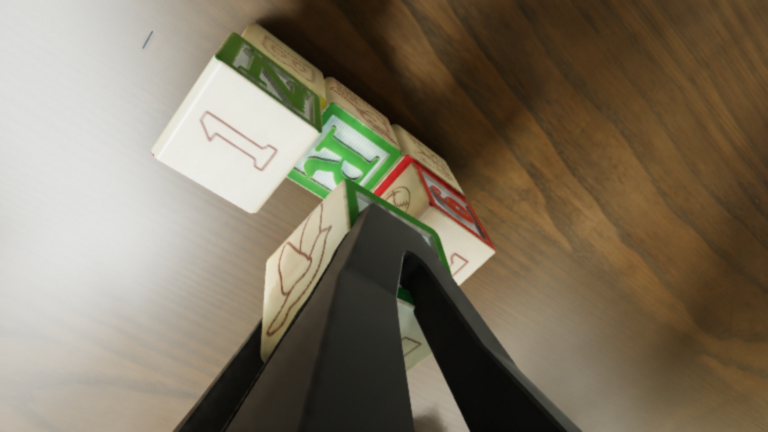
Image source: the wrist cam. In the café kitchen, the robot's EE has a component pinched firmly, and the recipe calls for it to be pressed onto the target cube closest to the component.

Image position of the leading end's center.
(353, 243)
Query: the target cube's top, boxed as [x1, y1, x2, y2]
[276, 99, 405, 217]
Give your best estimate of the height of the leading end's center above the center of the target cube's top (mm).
47
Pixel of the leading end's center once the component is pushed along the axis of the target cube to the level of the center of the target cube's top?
(341, 161)
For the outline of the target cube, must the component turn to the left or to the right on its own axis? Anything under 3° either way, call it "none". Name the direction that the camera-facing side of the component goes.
none
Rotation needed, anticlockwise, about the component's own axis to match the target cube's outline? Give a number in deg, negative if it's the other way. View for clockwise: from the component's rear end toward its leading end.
1
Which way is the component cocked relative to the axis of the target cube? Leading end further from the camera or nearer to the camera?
Nearer
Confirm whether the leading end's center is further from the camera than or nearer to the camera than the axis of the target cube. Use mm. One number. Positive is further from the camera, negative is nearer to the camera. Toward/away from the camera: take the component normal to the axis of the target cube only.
0
